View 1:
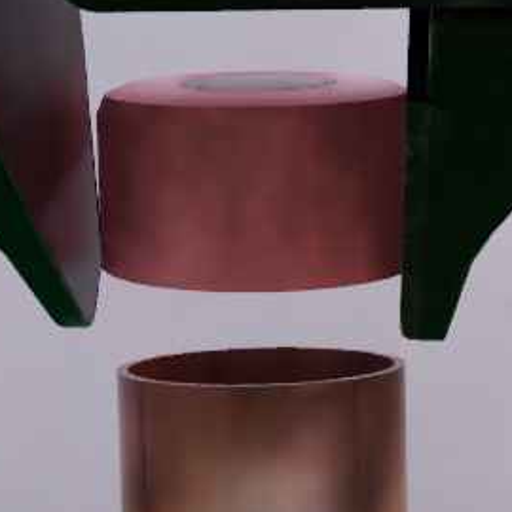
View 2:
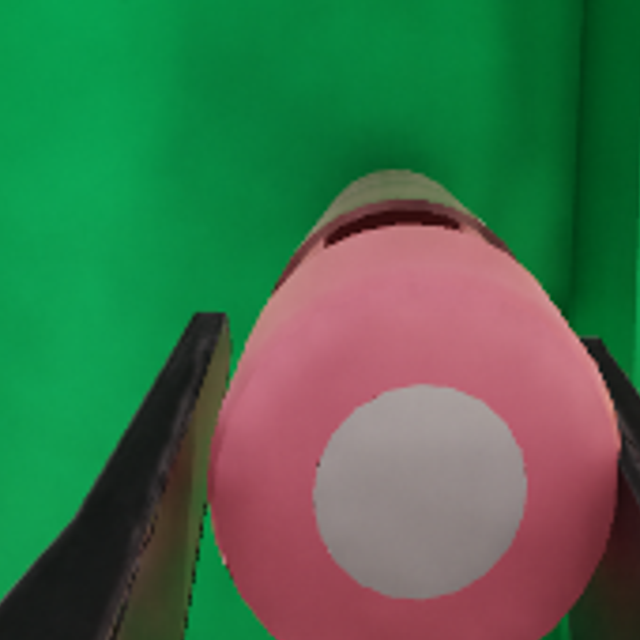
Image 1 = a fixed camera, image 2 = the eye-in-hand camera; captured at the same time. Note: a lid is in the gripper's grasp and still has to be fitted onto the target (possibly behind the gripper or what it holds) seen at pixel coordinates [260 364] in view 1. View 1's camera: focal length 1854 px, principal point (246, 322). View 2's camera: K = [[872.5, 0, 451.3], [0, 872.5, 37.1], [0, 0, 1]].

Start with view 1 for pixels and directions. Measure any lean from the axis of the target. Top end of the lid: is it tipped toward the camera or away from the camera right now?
toward
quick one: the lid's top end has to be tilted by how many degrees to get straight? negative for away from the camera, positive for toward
-6.1°
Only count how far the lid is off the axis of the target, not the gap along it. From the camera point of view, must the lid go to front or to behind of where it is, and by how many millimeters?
To behind, 3.5 mm
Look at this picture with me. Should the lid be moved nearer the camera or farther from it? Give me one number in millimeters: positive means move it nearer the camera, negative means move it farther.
-3.5 mm
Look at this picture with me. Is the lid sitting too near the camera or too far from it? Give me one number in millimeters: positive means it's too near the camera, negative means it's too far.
+3.5 mm
